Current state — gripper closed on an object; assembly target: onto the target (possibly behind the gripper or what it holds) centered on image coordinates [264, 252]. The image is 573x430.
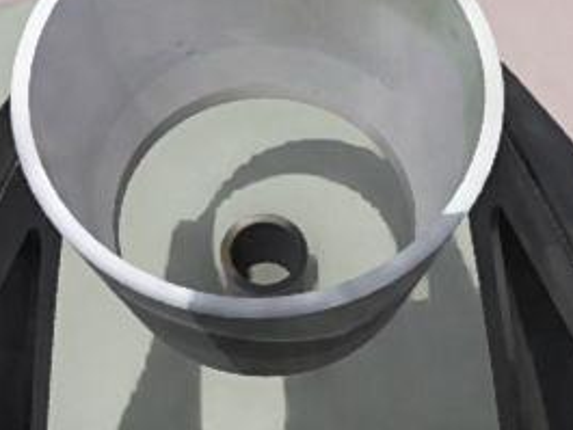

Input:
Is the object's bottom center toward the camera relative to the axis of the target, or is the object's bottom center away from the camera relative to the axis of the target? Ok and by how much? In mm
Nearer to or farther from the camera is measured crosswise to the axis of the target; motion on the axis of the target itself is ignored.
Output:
toward, 3 mm

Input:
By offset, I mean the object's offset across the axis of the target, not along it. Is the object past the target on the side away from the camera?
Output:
No

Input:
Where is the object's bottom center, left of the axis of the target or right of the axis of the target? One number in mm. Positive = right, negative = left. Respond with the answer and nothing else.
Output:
0

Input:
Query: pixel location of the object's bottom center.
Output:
(264, 225)

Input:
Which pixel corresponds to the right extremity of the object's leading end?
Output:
(421, 211)

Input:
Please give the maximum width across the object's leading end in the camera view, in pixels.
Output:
314 px

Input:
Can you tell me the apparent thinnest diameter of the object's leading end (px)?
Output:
286 px

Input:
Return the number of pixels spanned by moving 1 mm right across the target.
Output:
4.9

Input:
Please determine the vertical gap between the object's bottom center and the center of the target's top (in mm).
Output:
29 mm

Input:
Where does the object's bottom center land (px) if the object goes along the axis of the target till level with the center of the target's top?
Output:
(267, 266)
